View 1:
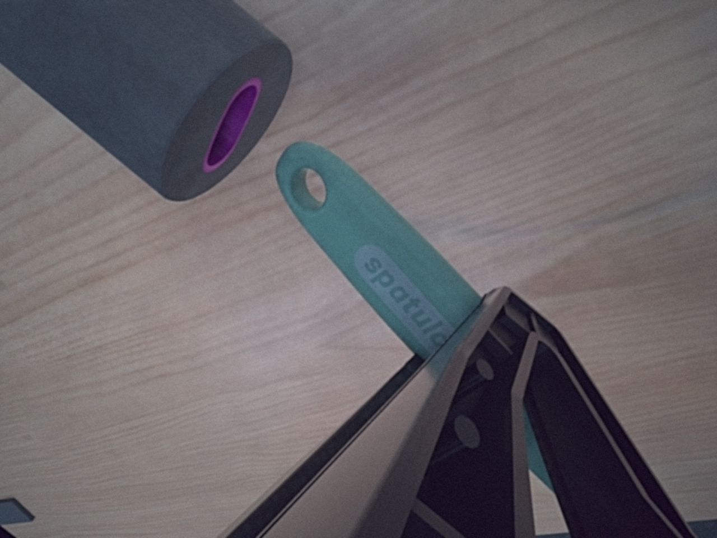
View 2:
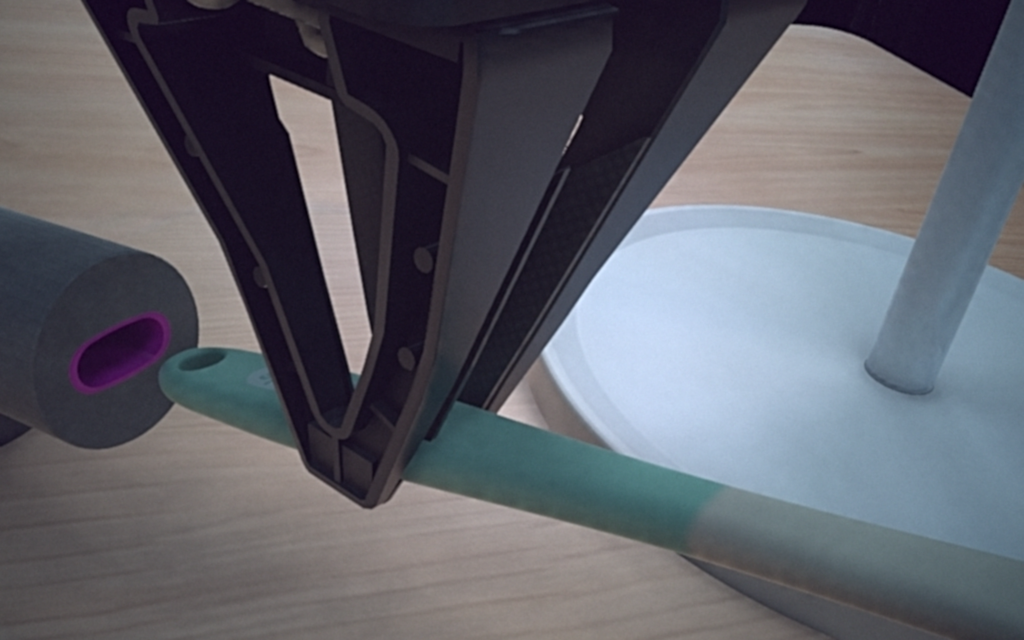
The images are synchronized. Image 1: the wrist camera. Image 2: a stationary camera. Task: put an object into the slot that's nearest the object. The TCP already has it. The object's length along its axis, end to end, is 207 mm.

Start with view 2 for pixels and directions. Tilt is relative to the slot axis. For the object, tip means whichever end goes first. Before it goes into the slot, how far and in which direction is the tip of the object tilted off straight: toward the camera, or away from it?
8° away from the camera
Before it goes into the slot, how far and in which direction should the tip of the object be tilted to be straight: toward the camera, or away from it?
8° toward the camera
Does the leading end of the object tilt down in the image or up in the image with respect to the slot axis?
Down
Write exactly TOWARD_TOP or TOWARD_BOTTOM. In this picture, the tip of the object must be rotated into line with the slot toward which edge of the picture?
TOWARD_TOP
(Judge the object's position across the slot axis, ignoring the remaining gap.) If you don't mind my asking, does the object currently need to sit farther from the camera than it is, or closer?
closer
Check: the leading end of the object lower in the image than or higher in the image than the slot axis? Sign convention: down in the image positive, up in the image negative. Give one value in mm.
-0.8
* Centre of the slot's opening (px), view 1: (231, 127)
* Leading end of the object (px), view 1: (284, 152)
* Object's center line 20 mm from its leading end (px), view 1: (360, 233)
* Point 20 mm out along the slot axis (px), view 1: (316, 197)
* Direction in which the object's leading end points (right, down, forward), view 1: [-0.68, -0.73, 0.06]
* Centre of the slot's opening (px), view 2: (121, 352)
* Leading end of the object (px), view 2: (175, 367)
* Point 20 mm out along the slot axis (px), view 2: (202, 383)
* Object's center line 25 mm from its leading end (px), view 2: (271, 394)
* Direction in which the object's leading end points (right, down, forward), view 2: [-0.77, -0.14, 0.62]
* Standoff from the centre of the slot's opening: 10.5 mm
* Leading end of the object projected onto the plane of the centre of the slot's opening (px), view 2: (134, 351)
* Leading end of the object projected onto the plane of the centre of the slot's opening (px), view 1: (239, 115)
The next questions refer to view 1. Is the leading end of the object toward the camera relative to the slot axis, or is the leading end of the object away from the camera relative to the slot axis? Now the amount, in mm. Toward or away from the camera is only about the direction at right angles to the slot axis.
Toward, 0.4 mm
